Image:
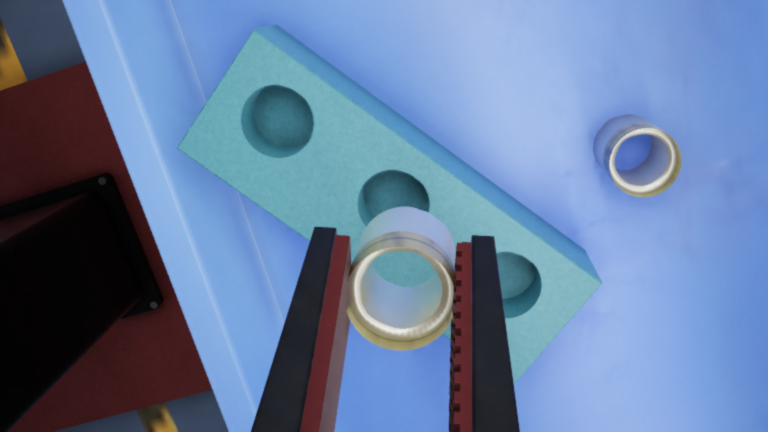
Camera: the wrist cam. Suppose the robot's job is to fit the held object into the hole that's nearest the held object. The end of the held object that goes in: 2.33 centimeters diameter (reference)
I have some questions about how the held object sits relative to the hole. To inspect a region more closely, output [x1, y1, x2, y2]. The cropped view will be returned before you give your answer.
[260, 80, 550, 370]
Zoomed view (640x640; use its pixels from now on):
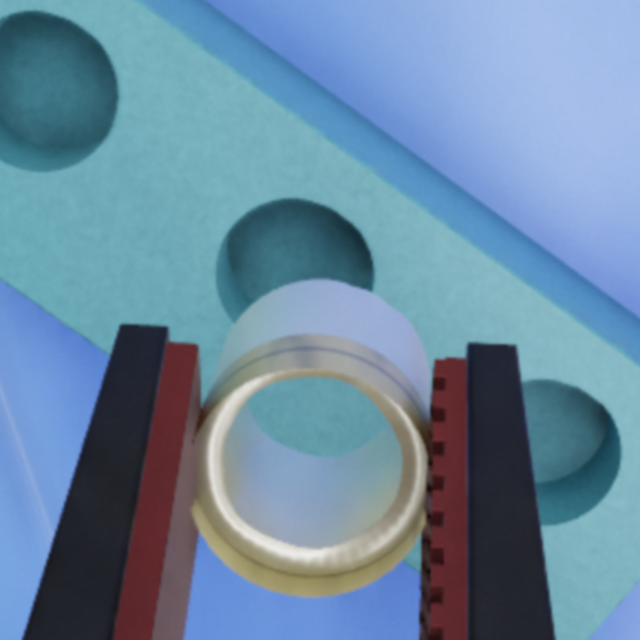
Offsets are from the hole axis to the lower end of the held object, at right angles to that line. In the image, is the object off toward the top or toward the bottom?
Top
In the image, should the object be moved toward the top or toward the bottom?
Bottom
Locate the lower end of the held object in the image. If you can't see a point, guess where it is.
[323, 380]
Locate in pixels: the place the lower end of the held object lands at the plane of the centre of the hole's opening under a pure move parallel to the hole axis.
[346, 230]
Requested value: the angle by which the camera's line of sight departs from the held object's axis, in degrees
19 degrees
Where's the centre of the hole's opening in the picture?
[294, 276]
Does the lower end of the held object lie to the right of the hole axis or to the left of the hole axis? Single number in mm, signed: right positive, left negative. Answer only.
+8
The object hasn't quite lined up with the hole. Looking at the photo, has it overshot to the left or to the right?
It has overshot to the right.
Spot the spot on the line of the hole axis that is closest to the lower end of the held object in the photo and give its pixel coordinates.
[253, 440]
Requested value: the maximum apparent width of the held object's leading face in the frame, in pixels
212 px
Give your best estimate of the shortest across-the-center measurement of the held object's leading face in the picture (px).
198 px
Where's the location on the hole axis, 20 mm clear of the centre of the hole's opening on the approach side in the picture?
[285, 313]
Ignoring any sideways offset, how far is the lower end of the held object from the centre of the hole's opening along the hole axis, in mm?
71 mm
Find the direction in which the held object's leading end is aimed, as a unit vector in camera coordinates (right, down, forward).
[0.07, -0.28, 0.96]
